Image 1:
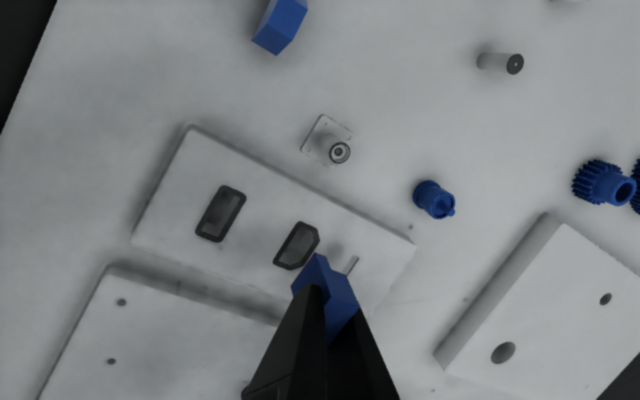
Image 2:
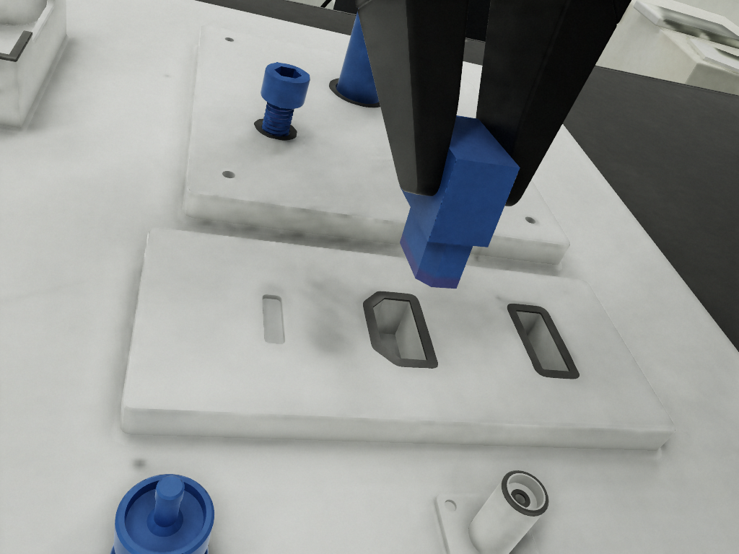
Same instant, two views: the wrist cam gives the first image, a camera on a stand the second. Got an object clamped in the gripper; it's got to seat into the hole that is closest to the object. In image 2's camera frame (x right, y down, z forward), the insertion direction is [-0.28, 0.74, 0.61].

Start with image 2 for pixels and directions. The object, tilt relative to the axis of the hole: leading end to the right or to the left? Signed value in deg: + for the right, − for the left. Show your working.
Leading end at (425, 261)
20 mm back along its center line: (455, 173)
If it were straight, that would be at (461, 179)
The difference has a component of 7.5 px to the left
At about 5.44 px/mm, that's 7.5 / 5.44 = 1.4 mm
Its rear end leans asin(1.4 / 20) = 4° that way, so its leading end points to the right
Final answer: 4
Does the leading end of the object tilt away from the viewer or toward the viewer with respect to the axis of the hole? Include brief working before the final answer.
Leading end at (425, 261)
20 mm back along its center line: (455, 173)
If it were straight, that would be at (461, 179)
The difference has a component of 3.9 px away from the viewer
At about 2.48 px/mm, that's 3.9 / 2.48 = 1.6 mm
Its rear end leans asin(1.6 / 20) = 5° that way, so its leading end points toward the viewer
Final answer: Toward
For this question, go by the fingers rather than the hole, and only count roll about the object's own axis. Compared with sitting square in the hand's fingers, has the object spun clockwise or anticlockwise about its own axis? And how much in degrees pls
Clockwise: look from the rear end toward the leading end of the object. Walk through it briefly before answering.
Across its leading end, its midline runs from (406, 259) to (443, 263)
Square in the fingers, that would run from (407, 260) to (443, 263)
So it's rolled about 0°
Final answer: 0°
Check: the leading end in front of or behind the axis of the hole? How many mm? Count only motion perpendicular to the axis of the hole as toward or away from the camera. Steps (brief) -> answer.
Image 2: leading end at (425, 261), hole at (398, 327)
Image 1: leading end at (310, 272), hole at (298, 247)
Let g be the gap along the axis, d the offset away from image 2's camera, and s the offset to the right in image 2
s ≈ -0.2 mm
In image 2 it looks 14.3 mm out along the axis: 0.76 g + 0.65 d = 14.3
In image 1 it looks 0.4 mm across the axis (right is positive): -0.98 d - 0.17 s = 0.4
Solving: g = 19.1 mm, d = -0.4 mm
Final answer: 0.4 mm in front
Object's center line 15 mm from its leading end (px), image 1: (319, 299)
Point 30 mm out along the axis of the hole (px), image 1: (316, 288)
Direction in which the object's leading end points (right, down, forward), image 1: [-0.24, -0.48, 0.85]
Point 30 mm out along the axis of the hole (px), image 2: (445, 219)
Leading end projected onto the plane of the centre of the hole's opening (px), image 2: (396, 327)
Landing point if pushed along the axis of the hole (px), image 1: (299, 247)
